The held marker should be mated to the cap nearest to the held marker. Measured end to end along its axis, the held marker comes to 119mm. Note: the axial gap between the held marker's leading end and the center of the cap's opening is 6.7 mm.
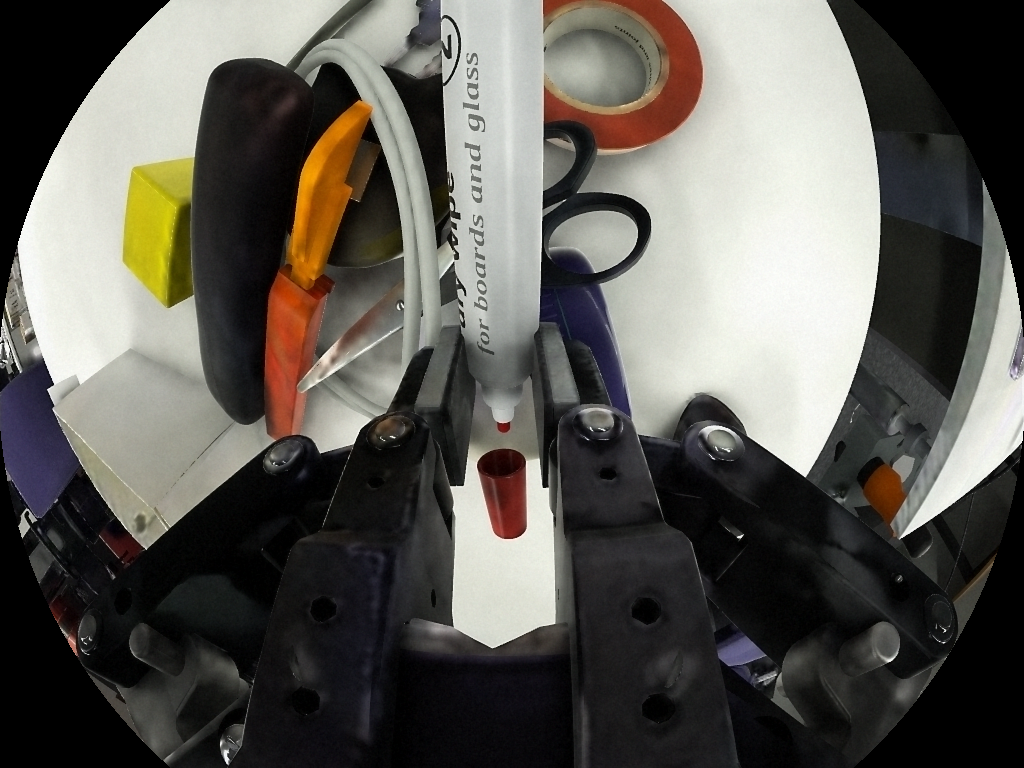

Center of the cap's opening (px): (501, 462)
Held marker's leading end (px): (503, 430)
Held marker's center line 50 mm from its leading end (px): (498, 275)
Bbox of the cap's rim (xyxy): [480, 450, 521, 475]
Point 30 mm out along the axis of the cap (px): (489, 370)
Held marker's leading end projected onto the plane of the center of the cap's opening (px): (505, 447)
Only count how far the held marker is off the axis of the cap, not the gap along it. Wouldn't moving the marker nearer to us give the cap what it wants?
Yes
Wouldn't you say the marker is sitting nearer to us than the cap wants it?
No
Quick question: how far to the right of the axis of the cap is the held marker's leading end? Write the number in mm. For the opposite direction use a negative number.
2
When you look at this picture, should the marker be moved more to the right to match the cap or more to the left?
left
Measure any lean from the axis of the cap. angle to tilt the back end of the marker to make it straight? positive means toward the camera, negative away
-15°
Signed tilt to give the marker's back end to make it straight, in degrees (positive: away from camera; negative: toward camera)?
+15°
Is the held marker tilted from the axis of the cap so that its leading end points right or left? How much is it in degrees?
Left, 3°
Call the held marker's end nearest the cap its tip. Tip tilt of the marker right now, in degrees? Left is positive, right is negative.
+3°
